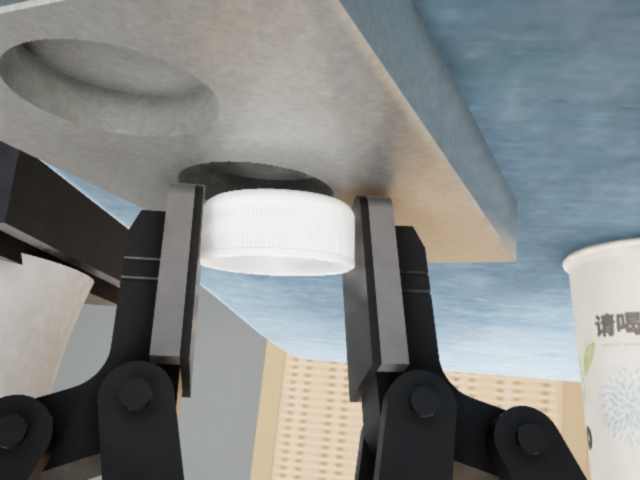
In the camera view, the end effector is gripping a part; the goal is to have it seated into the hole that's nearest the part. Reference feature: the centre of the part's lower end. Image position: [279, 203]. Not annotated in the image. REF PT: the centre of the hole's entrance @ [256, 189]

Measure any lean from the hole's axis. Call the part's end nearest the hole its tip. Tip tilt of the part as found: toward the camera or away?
As found, the tip is tilted 4° toward the camera.

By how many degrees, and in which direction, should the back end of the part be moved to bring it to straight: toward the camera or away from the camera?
4°, toward the camera

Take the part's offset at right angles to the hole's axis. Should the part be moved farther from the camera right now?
Yes

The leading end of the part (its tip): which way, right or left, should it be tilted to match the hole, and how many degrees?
Right, 3°

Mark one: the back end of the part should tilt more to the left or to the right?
left
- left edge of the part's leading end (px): [204, 199]
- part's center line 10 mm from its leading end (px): [277, 251]
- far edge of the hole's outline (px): [255, 210]
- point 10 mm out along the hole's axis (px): [251, 234]
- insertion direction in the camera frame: [0.09, -0.97, 0.24]
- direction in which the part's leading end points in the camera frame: [0.03, -0.99, 0.17]
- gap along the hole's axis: 3.3 mm
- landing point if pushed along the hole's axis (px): [280, 188]
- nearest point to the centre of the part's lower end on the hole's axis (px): [254, 204]
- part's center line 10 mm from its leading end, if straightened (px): [274, 250]
